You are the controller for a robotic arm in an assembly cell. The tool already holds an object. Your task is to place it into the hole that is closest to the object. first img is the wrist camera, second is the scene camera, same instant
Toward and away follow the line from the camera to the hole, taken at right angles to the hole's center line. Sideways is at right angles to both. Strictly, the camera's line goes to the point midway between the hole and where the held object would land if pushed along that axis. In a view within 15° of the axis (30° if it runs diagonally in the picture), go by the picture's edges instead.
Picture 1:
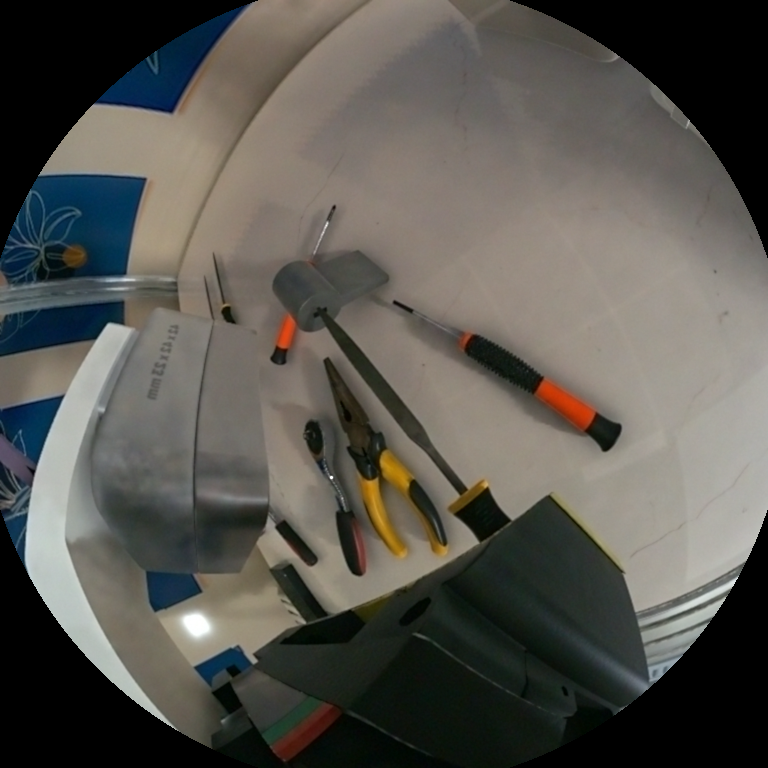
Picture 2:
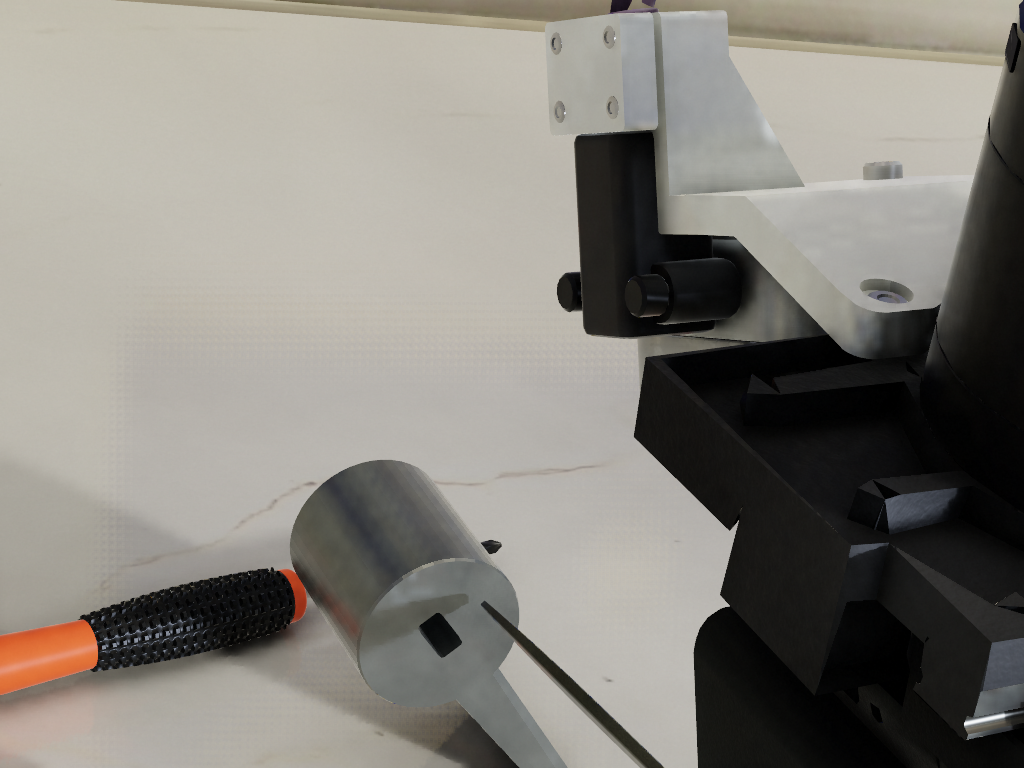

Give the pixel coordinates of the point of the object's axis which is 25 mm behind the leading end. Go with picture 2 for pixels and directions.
(550, 669)

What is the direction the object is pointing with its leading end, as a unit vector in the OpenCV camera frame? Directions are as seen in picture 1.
[-0.56, -0.71, 0.43]

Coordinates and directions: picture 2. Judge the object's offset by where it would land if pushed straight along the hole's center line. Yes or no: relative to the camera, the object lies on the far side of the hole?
No

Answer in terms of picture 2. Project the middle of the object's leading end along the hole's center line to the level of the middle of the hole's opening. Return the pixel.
(475, 592)

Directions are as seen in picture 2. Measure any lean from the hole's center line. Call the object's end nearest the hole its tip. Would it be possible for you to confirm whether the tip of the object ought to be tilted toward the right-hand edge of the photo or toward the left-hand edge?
It ought to be tilted toward the right-hand edge.

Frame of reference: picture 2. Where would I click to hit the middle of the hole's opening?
(440, 635)

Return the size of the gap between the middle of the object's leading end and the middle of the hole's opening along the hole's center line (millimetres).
4.0

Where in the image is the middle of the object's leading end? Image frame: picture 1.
(317, 307)

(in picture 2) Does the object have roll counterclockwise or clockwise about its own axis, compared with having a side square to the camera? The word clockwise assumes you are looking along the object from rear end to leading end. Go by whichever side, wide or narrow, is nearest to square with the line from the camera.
clockwise

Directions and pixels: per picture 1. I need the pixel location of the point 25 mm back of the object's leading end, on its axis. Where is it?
(339, 335)

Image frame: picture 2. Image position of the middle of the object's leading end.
(484, 605)

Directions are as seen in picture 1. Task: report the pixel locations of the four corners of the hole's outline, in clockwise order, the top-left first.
(313, 313), (326, 306), (327, 311), (314, 318)

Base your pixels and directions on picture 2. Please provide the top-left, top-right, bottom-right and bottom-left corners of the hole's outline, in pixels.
(416, 627), (438, 610), (463, 642), (441, 659)

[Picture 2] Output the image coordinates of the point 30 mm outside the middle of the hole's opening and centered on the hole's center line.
(508, 733)

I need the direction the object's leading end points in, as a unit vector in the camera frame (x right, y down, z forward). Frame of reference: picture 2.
[-0.44, -0.35, 0.82]

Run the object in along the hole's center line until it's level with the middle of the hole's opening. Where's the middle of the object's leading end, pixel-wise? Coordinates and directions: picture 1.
(314, 303)

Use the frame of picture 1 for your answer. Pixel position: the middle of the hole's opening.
(320, 312)

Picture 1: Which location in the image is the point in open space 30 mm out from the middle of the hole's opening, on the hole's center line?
(349, 346)

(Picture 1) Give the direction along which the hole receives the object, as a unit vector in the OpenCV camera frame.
[-0.62, -0.72, 0.32]
